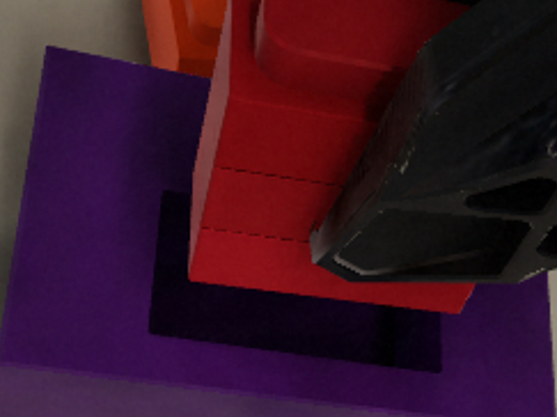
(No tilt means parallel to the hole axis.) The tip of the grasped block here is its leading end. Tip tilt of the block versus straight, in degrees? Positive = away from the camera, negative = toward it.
-5°
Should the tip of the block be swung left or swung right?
It should be swung left.
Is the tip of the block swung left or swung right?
It's swung right.
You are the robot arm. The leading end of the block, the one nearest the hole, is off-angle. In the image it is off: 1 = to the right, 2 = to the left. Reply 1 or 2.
1
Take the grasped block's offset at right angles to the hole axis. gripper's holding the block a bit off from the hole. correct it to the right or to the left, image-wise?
to the left
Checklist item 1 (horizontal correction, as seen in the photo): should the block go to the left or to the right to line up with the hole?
Left
